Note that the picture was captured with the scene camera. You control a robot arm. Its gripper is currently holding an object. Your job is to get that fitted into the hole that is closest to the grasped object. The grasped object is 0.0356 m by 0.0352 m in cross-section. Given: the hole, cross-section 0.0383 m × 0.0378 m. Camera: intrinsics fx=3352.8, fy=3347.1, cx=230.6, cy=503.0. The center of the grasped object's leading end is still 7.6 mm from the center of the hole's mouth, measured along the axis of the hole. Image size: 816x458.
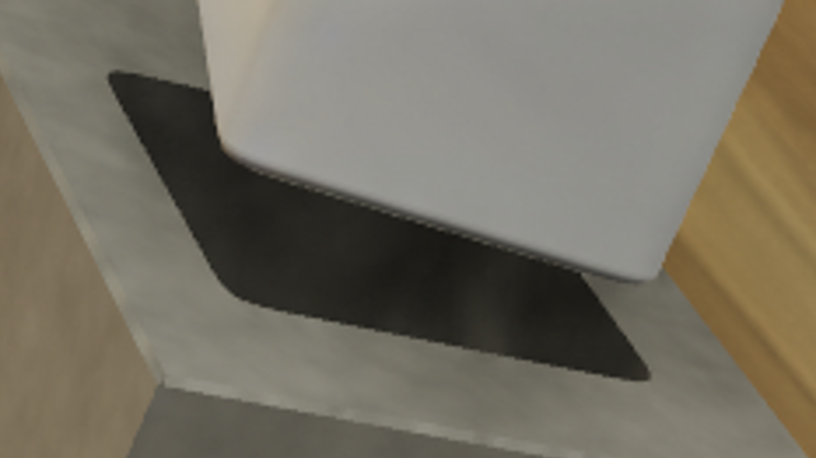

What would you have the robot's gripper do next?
Twist the object 14° anticlockwise, as seen from its rear end. Then push it straight in.
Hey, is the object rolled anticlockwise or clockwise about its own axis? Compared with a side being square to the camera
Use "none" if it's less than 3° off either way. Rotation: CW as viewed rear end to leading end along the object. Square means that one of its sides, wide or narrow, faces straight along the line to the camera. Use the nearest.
anticlockwise
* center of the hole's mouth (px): (373, 222)
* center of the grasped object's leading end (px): (412, 143)
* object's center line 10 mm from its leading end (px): (459, 30)
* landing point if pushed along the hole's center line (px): (375, 224)
